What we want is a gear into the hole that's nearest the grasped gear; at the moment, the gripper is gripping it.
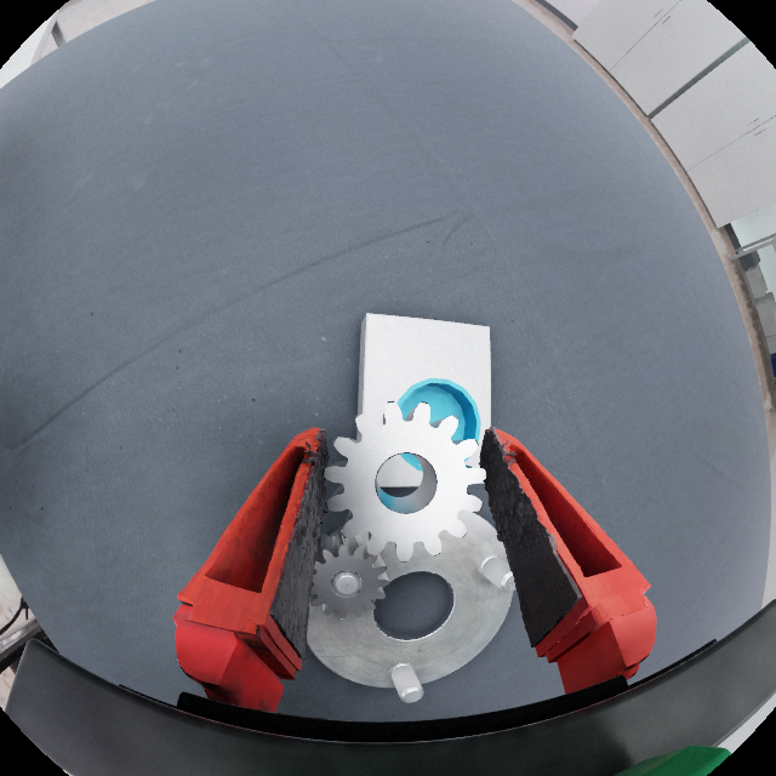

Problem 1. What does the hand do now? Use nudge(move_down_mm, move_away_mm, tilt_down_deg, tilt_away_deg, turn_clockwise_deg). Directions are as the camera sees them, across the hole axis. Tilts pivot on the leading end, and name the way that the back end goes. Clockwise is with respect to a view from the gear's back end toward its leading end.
nudge(-21.9, 32.8, 1, 11, 0)
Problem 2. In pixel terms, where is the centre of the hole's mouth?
x=438, y=425
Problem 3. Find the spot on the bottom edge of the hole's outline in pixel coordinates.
x=429, y=468
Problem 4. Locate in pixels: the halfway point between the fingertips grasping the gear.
x=402, y=456
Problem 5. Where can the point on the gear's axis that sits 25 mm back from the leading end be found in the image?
x=406, y=483
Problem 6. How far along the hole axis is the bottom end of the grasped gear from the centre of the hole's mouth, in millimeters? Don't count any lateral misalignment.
61.3 mm
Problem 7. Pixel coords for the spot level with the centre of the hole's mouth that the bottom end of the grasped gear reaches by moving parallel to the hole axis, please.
x=368, y=455
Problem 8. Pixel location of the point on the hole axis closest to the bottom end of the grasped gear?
x=498, y=427
